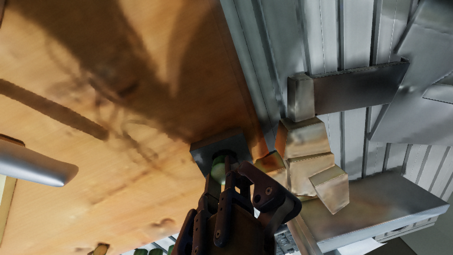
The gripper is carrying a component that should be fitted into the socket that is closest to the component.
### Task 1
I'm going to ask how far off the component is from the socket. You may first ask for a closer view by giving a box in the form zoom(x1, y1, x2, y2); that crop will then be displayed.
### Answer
zoom(170, 110, 270, 210)
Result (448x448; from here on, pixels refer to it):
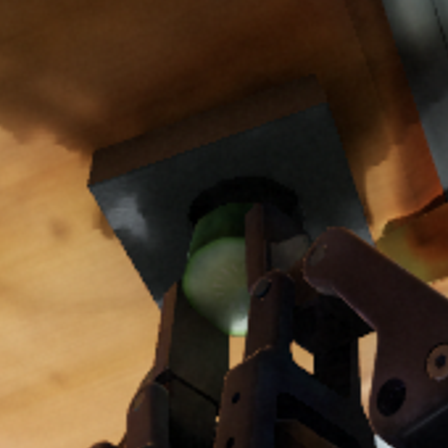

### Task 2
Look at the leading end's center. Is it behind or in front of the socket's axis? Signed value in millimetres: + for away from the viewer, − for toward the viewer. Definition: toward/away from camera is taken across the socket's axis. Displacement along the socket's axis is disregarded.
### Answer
+5.2

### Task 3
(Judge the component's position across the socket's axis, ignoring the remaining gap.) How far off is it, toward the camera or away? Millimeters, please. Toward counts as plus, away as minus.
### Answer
-5.2 mm

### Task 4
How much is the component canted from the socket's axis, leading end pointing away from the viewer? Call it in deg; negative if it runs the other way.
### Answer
+10.7

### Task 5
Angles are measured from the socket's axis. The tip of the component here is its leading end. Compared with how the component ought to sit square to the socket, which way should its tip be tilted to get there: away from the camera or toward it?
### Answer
Toward it

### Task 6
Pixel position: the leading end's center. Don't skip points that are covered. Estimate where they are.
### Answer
[244, 250]

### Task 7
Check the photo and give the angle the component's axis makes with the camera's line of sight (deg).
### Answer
32.7

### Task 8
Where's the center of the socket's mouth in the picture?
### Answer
[245, 224]

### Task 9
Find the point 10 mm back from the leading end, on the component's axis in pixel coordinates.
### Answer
[242, 268]

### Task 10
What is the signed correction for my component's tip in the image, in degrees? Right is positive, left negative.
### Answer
-8.1°

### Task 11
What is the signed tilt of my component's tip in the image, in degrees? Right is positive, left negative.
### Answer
8.1°

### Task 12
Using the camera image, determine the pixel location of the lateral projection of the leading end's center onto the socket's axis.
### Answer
[247, 237]

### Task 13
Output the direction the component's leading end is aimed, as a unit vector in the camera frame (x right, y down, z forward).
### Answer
[0.05, -0.30, 0.95]

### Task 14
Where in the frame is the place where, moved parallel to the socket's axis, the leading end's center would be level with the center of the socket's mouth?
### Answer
[242, 237]
